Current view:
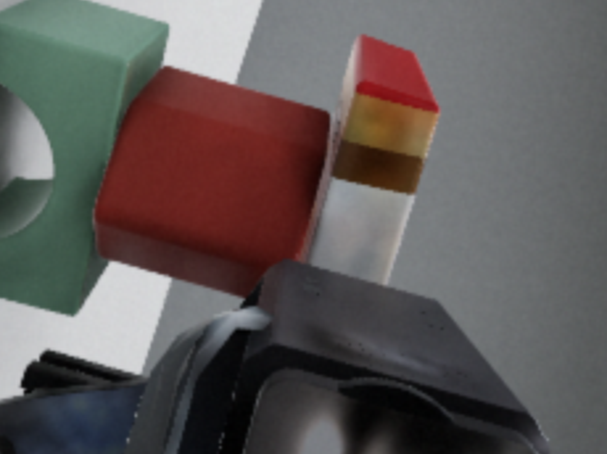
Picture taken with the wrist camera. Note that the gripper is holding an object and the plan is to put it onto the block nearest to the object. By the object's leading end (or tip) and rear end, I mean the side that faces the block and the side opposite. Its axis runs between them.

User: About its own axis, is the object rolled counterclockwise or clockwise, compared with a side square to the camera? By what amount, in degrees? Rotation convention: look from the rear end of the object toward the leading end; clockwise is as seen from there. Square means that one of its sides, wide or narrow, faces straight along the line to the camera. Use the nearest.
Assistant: 26.0° counterclockwise
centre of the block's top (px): (307, 205)
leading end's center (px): (311, 207)
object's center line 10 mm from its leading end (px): (353, 219)
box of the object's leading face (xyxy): [255, 28, 356, 430]
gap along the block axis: 1 mm
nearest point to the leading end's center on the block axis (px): (312, 207)
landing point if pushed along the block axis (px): (306, 206)
